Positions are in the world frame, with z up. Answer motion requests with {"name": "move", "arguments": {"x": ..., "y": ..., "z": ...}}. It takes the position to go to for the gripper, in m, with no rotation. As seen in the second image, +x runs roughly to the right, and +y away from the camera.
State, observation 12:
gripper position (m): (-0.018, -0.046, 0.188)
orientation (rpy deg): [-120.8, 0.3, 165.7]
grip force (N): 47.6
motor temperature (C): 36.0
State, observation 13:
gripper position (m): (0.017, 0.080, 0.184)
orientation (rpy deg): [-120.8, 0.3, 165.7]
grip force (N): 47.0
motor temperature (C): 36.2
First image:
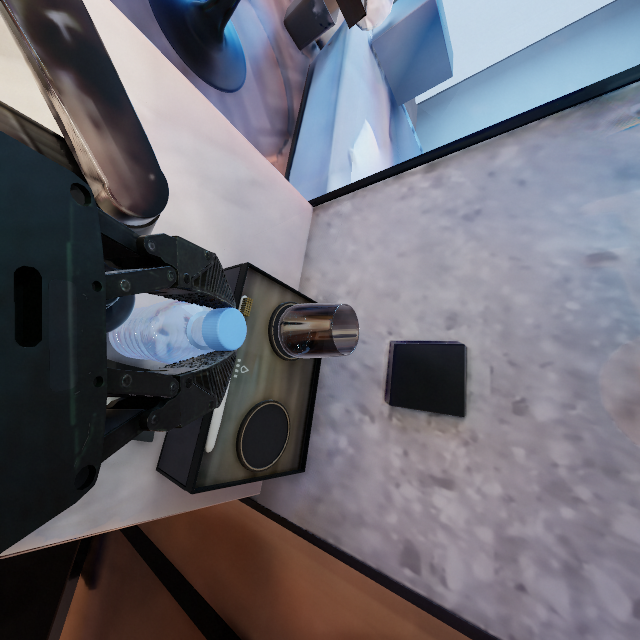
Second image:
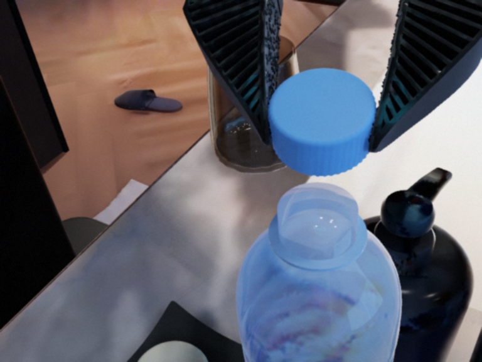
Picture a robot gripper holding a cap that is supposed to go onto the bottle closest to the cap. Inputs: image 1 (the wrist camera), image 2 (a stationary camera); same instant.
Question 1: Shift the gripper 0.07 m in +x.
{"name": "move", "arguments": {"x": 0.087, "y": 0.080, "z": 0.184}}
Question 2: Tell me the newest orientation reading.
[-120.8, 0.3, 165.7]
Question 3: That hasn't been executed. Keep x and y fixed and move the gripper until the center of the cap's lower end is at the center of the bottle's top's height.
{"name": "move", "arguments": {"x": 0.017, "y": 0.080, "z": 0.162}}
